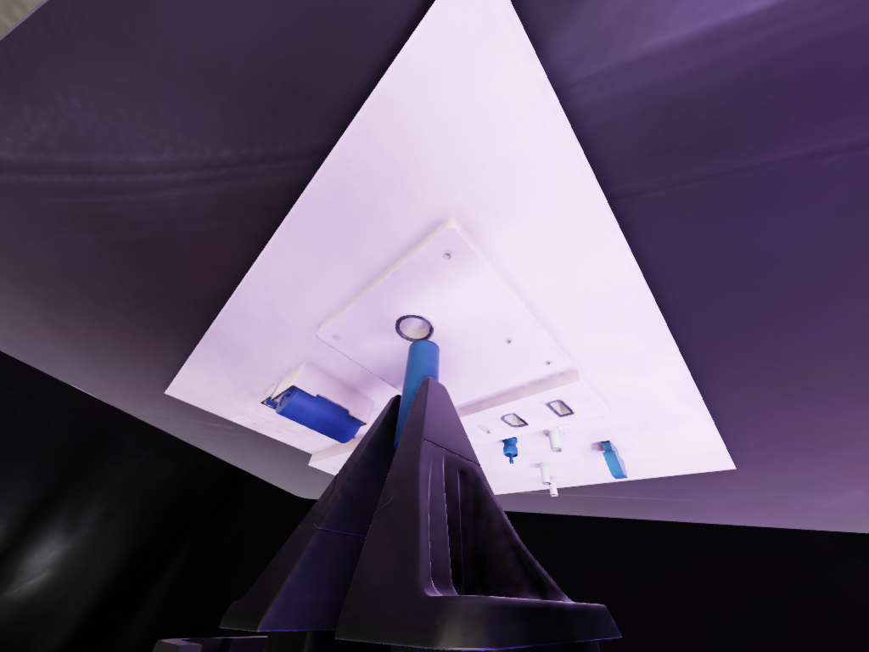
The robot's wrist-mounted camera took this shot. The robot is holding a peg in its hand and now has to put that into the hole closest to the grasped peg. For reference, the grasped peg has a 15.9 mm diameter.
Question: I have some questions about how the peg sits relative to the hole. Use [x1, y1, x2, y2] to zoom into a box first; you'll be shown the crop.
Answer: [370, 280, 480, 390]
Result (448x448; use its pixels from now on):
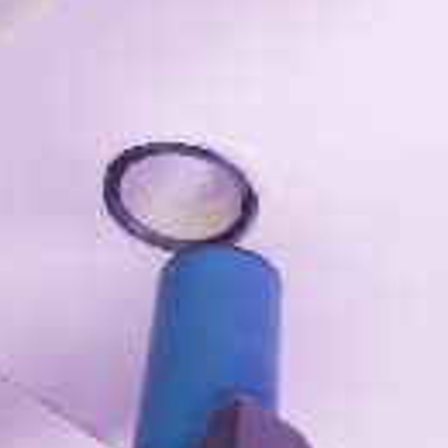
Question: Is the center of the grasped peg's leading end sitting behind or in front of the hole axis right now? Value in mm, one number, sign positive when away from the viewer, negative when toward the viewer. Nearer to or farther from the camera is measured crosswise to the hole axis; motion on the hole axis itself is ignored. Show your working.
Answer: Leading end at (220, 286), hole at (180, 200)
Gap along the axis ≈ 17.0 mm
Pushed straight in, it lands at (238, 189)
Its miss has a component of 22.6 px toward the viewer
Scale that way ≈ 5.14 px/mm
Offset = 22.6 / 5.14 = 4.4 mm
Answer: -4.4
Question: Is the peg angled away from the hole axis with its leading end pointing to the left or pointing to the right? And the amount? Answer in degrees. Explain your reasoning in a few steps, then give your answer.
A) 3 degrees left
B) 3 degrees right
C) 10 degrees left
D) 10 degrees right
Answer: Leading end at (220, 286)
10 mm back along its center line: (214, 348)
If it were straight, that would be at (208, 351)
The difference has a component of 5.4 px to the right
At about 8.49 px/mm, that's 5.4 / 8.49 = 0.6 mm
Its rear end leans asin(0.6 / 10) = 3° that way, so its leading end points to the left
Answer: A
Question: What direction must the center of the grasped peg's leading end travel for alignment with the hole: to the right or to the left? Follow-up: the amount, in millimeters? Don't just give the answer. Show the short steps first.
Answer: Leading end at (220, 286), hole at (180, 200)
Gap along the axis ≈ 17.0 mm
Pushed straight in, it lands at (238, 189)
Its miss has a component of 55.2 px to the right
Scale that way ≈ 7.34 px/mm
Offset = 55.2 / 7.34 = 7.5 mm
Answer: left, 7.5 mm
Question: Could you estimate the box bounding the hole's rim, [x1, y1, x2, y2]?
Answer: [118, 154, 241, 242]
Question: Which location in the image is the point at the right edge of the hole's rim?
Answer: (241, 213)
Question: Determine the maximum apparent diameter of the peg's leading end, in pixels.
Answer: 127 px
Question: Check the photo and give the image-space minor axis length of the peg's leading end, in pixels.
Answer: 88 px
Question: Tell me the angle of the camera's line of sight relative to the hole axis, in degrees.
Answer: 46 degrees
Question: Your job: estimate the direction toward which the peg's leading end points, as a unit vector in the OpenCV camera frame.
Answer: [0.04, -0.66, 0.75]
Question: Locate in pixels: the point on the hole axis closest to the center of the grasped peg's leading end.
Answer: (157, 295)
